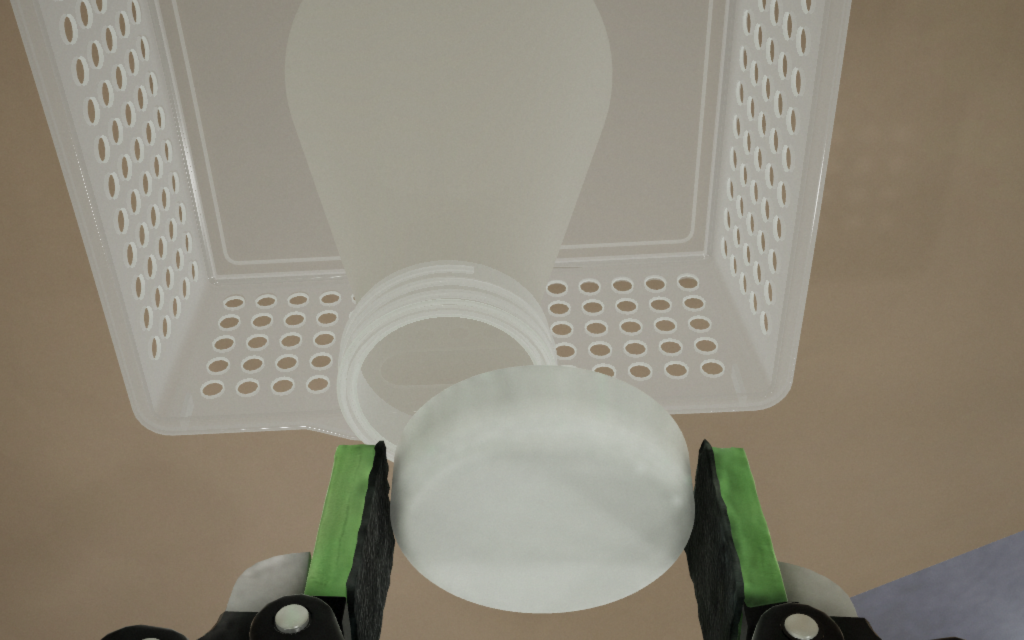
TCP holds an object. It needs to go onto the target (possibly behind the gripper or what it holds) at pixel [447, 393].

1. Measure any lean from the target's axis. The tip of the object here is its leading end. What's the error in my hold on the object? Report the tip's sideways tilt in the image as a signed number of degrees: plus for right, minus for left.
3°

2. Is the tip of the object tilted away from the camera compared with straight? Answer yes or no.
no

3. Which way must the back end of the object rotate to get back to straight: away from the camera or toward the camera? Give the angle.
Toward the camera, 6°

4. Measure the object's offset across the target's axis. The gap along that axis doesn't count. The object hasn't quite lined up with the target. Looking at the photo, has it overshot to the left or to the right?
It has overshot to the right.

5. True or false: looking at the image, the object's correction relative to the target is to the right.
False

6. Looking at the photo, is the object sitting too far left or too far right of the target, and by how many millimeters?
Too far right, 17.2 mm

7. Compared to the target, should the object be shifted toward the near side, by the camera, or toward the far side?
Toward the far side, 5.2 mm.

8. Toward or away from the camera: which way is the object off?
Toward the camera
